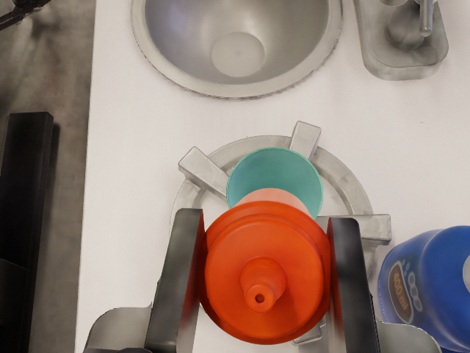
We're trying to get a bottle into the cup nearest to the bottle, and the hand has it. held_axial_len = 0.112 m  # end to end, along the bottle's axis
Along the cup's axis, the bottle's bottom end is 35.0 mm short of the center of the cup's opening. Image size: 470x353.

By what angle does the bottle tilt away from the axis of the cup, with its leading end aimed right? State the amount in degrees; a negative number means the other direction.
0.0
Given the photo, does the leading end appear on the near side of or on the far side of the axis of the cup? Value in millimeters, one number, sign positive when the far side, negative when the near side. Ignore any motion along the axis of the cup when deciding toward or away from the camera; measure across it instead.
-29.8
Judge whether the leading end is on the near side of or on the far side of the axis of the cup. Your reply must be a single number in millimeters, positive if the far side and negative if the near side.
-29.8
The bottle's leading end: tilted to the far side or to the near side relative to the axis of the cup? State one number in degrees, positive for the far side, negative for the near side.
22.3
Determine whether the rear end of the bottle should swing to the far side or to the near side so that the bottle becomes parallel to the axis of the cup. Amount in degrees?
22.3 degrees to the far side
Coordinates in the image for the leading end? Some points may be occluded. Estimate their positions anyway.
(270, 230)
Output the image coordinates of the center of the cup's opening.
(274, 191)
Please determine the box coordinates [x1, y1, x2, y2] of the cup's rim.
[228, 149, 321, 236]
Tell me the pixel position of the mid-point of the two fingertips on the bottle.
(265, 236)
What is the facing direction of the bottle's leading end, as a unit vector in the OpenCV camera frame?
[0.09, -0.01, 1.00]
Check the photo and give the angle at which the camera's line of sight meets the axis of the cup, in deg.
19.9
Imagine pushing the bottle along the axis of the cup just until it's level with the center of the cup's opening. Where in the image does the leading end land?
(267, 249)
